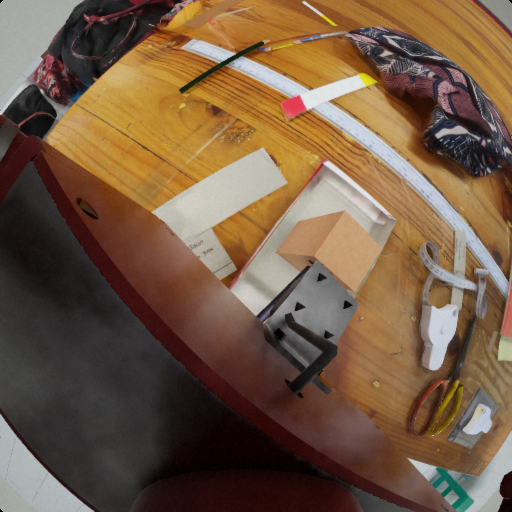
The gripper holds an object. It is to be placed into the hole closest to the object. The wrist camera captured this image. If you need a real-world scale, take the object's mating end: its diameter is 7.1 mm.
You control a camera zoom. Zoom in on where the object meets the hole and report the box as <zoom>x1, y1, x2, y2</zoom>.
<zoom>260, 230, 360, 330</zoom>
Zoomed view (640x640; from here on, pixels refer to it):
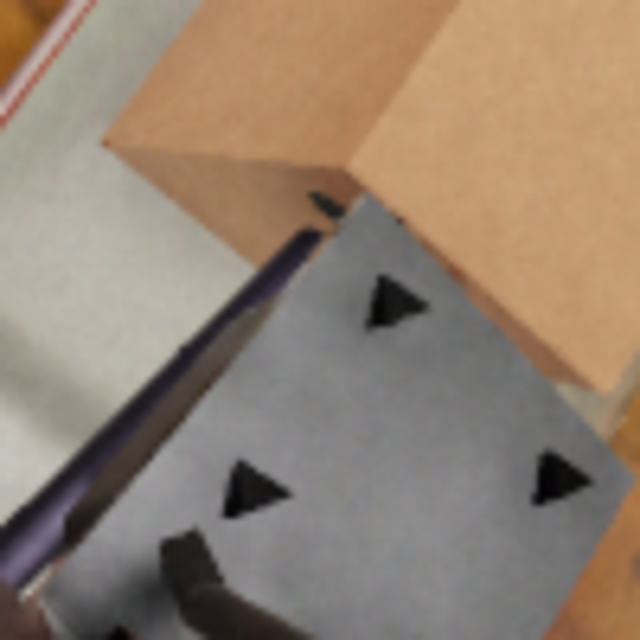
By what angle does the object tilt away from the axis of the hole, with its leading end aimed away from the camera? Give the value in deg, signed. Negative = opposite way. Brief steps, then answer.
If it were straight, the object would be seen about 79° from end-on
It's seen about 80° from end-on
Its tail end leans 80 - 79 = 1° farther from the camera, so its leading end points closer to the camera
Final answer: -1
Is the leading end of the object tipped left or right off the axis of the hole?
right
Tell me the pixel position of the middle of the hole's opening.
[346, 219]
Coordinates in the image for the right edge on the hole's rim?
[378, 242]
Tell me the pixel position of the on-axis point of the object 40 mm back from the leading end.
[77, 496]
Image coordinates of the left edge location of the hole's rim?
[313, 196]
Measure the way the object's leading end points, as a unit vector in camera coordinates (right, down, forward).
[0.71, -0.70, 0.05]
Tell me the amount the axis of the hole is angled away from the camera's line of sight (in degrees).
78°
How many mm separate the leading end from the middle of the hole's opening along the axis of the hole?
3.0 mm
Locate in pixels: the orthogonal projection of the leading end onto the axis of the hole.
[331, 240]
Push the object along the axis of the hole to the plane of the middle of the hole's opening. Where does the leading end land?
[341, 220]
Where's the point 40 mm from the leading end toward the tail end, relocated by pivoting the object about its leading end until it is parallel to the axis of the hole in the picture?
[117, 530]
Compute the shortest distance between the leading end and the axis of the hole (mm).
1.9 mm
